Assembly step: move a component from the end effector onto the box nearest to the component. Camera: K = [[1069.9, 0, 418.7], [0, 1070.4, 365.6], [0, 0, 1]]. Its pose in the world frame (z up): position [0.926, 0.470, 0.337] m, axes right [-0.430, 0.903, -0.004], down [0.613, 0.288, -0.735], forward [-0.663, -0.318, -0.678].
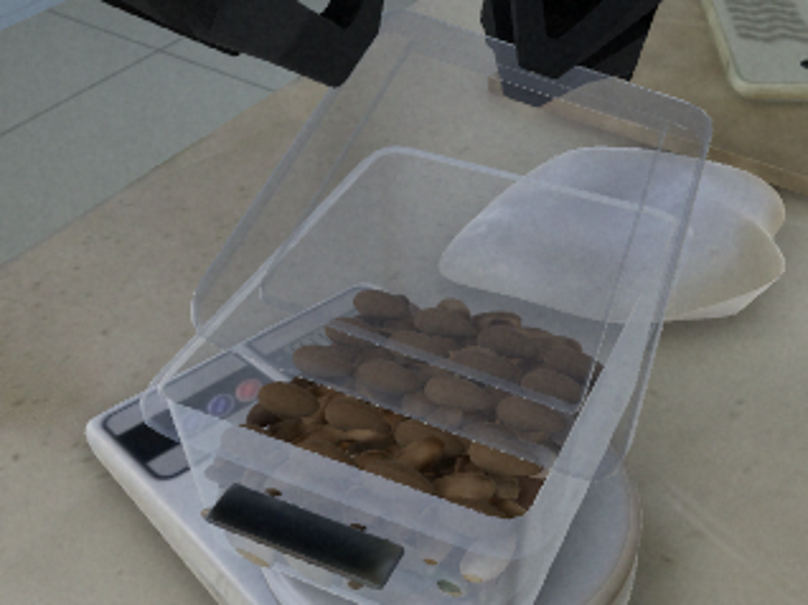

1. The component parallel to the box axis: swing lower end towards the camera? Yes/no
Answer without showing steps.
Yes

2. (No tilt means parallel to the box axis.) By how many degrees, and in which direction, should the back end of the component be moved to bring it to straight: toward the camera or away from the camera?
9.0°, away from the camera

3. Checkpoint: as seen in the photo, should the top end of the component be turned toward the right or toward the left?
left

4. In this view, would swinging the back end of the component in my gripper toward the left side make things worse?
No

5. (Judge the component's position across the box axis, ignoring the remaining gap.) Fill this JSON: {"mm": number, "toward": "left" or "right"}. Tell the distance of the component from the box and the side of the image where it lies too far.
{"mm": 11.5, "toward": "right"}

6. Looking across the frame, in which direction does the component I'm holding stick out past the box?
To the right.

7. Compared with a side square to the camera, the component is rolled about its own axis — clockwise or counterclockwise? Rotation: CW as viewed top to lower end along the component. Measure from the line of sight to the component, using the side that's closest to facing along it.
Clockwise

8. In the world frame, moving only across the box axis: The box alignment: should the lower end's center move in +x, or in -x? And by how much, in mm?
+x, 13.9 mm

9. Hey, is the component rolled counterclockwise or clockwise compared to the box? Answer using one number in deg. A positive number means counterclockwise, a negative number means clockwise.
7.2

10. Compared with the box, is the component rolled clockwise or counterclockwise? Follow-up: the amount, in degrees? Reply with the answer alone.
Counterclockwise, 7.2 degrees

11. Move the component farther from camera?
No

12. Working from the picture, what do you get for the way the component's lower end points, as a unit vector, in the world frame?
[-0.08, -0.20, -0.98]

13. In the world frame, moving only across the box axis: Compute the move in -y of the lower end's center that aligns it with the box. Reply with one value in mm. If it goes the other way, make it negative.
6.6

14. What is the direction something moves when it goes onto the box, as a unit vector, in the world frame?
[0.00, 0.00, -1.00]

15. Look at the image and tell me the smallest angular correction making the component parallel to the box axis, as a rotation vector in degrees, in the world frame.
[12, -5, 0]

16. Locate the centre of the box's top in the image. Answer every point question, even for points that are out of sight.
[441, 297]

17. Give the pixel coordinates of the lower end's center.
[478, 220]

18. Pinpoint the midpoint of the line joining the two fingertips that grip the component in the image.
[529, 85]

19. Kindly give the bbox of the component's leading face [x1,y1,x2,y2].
[178, 24, 709, 494]

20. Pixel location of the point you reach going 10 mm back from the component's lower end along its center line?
[484, 197]

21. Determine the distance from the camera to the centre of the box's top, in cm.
35.1 cm

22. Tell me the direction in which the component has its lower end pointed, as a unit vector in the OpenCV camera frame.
[-0.14, 0.61, 0.78]

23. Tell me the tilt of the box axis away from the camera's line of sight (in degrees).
51.0 degrees

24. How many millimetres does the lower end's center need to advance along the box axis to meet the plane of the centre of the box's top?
23.9 mm

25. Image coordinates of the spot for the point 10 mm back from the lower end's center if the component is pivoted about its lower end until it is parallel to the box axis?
[479, 193]

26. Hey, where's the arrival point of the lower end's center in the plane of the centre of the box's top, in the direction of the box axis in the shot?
[476, 279]
